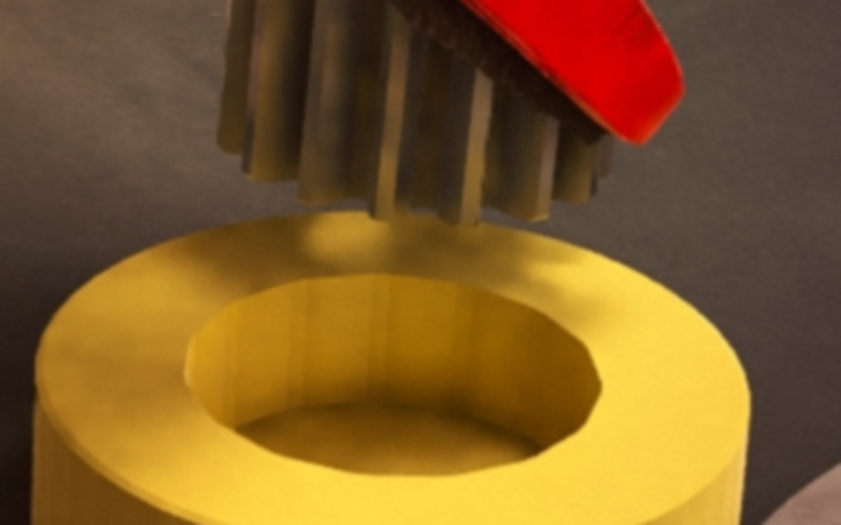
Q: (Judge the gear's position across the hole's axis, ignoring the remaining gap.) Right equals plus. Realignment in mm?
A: -0.7 mm

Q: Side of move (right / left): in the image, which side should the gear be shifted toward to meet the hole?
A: Left

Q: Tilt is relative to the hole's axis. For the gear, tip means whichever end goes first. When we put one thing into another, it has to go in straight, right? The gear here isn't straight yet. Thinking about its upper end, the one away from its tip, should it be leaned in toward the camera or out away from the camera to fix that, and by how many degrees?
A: In toward the camera, 5 degrees.

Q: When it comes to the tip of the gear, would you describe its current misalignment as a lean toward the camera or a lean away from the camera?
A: Toward

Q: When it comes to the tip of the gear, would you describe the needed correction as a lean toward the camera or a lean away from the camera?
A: Away

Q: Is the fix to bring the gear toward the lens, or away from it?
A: Toward the lens, 28.9 mm.

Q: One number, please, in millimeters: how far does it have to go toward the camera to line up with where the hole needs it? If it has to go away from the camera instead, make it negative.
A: +28.9 mm

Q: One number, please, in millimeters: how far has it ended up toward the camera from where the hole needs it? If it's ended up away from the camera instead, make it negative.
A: -28.9 mm

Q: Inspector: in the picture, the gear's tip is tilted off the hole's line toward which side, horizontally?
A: Left

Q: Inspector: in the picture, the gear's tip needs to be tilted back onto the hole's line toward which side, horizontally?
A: Right

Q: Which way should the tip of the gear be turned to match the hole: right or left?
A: Right
